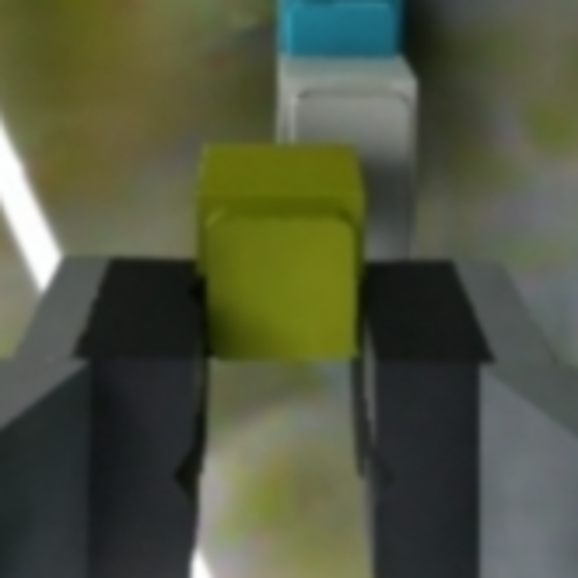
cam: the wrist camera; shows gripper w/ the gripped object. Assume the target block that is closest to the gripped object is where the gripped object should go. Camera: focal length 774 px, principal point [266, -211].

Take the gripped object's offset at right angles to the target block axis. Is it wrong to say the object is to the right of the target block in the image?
Yes
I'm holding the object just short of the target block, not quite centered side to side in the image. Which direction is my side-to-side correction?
Rightward.
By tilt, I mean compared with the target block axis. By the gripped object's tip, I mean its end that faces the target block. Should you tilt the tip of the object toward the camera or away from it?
away
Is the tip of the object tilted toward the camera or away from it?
toward
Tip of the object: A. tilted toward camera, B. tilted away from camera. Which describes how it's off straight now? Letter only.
A
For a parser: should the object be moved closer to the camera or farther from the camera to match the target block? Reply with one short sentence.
It should be moved farther from the camera.
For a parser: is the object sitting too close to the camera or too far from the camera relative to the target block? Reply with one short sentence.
It is too close to the camera.
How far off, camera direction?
1.2 mm too close to the camera.
